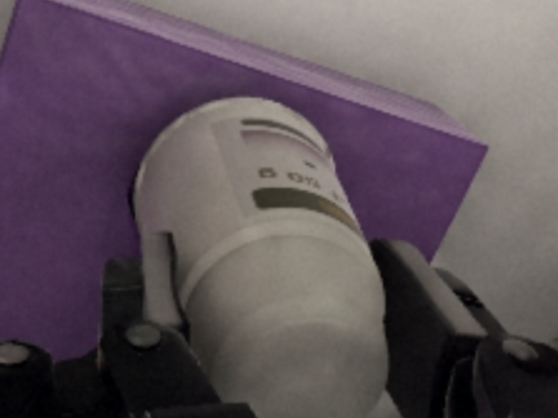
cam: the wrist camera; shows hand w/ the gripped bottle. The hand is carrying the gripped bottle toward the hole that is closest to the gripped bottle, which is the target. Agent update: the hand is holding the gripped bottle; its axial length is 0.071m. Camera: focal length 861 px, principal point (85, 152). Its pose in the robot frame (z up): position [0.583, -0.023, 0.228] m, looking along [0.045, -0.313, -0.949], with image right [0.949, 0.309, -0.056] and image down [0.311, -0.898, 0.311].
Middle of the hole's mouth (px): (225, 214)
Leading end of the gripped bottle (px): (233, 193)
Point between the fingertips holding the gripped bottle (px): (264, 281)
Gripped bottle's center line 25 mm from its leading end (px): (251, 244)
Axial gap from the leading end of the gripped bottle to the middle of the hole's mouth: 4 mm
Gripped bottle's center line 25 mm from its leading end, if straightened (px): (246, 237)
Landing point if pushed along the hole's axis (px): (231, 186)
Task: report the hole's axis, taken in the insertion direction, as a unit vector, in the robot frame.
[0.00, 0.00, -1.00]
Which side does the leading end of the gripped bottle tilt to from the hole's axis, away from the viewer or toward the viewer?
Toward
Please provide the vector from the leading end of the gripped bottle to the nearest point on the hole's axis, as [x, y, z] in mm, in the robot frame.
[1.1, -7.0, 0.0]
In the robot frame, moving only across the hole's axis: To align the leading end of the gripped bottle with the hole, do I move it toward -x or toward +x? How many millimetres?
1 mm +x
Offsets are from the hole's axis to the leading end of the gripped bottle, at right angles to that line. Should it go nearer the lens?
No
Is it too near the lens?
Yes
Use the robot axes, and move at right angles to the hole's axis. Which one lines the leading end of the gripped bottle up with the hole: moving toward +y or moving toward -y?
-y
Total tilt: 4 degrees
